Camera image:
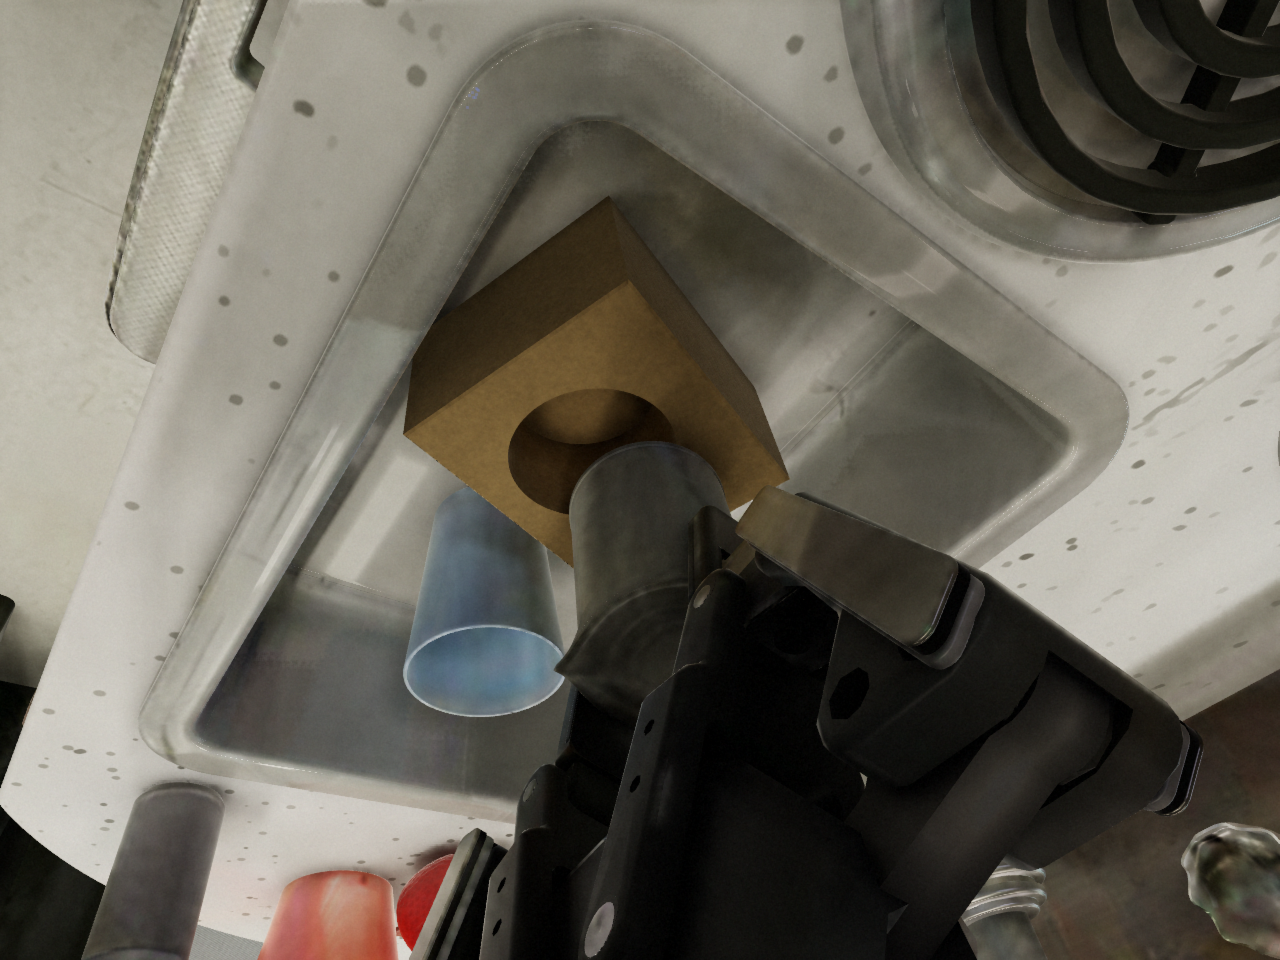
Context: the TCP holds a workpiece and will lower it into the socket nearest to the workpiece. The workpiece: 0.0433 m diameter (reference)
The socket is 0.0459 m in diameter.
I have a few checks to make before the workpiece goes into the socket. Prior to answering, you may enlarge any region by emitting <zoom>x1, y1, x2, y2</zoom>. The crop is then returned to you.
<zoom>430, 260, 990, 820</zoom>
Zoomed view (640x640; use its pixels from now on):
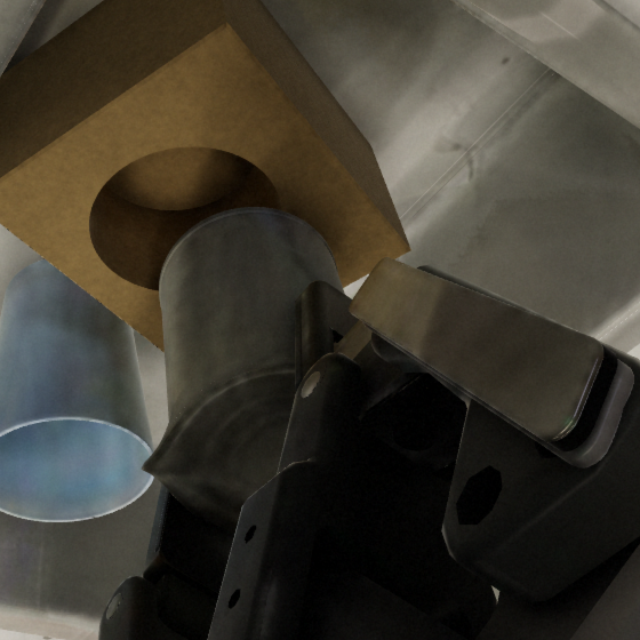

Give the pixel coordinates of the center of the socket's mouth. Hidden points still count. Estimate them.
x=186, y=224

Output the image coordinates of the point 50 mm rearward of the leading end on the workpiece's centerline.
x=276, y=421

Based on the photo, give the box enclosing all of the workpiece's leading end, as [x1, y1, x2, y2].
[159, 206, 337, 358]

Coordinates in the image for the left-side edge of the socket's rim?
x=91, y=240

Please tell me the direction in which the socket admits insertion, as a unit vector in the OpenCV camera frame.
[-0.13, -0.68, 0.72]

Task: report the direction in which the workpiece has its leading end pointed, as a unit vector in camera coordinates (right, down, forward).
[-0.10, -0.49, 0.86]

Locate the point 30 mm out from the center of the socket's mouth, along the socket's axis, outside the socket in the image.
x=198, y=317

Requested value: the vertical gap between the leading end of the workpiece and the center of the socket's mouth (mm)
9.1 mm

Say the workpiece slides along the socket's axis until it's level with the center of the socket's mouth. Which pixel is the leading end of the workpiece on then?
x=243, y=260

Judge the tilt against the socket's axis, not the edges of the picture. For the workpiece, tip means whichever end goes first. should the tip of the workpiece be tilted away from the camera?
no

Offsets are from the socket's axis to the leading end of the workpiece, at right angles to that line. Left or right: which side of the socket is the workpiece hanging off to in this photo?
right

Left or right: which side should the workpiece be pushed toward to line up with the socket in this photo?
left

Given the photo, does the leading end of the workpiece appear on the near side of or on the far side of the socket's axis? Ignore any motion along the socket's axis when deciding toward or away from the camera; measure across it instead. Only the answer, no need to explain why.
Far side

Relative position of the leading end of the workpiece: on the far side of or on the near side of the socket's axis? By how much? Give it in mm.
Far side, 14.8 mm
